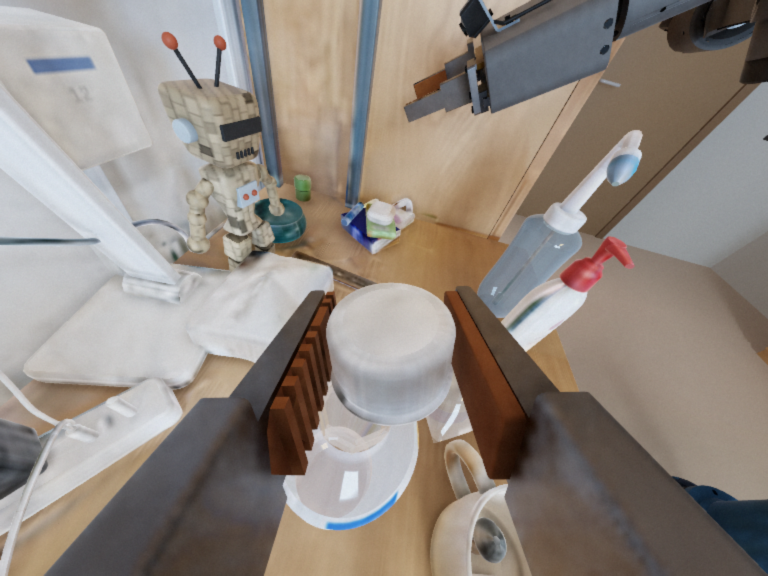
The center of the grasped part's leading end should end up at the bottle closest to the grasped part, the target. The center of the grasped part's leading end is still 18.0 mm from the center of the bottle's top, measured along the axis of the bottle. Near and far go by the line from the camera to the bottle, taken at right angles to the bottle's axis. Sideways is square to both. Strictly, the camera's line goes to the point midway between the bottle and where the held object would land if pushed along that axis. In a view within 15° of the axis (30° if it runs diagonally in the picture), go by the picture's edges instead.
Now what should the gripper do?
Tilt the grasped part's upper end 15° to the right and 5° toward the viewer, pivoting on its leading end. Move the grasped part 4.6 mm to the left and 4.4 mm toward the viewer. Then push it straight on.
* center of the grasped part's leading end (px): (390, 365)
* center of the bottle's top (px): (359, 397)
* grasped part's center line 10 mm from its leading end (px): (390, 339)
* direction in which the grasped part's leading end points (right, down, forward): [0.02, 0.80, 0.61]
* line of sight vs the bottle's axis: 19°
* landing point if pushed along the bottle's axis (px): (378, 390)
